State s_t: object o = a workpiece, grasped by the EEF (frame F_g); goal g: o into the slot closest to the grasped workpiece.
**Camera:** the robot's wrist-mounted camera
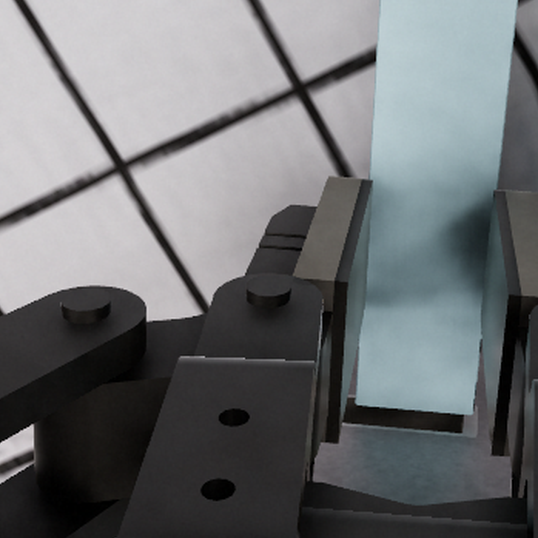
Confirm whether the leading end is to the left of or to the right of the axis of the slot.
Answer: right
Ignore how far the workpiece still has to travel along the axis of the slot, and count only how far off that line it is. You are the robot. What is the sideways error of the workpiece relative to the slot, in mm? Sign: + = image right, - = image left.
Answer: +3 mm
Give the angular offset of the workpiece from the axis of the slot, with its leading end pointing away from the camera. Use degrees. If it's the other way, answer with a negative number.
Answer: 2.5
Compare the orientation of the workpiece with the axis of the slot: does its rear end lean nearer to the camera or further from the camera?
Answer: nearer
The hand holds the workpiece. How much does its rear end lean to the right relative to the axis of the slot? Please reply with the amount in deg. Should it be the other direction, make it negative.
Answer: 0.8
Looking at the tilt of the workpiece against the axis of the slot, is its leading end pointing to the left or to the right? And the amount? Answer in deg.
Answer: left, 0.8 degrees
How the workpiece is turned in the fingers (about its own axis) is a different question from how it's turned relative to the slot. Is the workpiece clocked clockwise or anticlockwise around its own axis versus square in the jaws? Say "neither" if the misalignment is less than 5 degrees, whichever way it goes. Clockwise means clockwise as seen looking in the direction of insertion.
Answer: neither
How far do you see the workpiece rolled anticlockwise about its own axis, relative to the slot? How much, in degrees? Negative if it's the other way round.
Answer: 1.4
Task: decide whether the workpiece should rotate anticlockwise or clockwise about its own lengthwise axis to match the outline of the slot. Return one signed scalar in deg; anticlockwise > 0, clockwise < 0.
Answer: -1.4
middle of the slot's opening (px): (393, 414)
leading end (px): (414, 403)
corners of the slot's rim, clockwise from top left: (326, 395), (464, 407), (462, 433), (319, 420)
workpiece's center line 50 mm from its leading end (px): (438, 119)
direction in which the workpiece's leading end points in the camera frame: [-0.08, 0.93, 0.35]
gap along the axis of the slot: 2 mm
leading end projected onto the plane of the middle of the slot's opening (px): (414, 414)
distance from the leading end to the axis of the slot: 3 mm
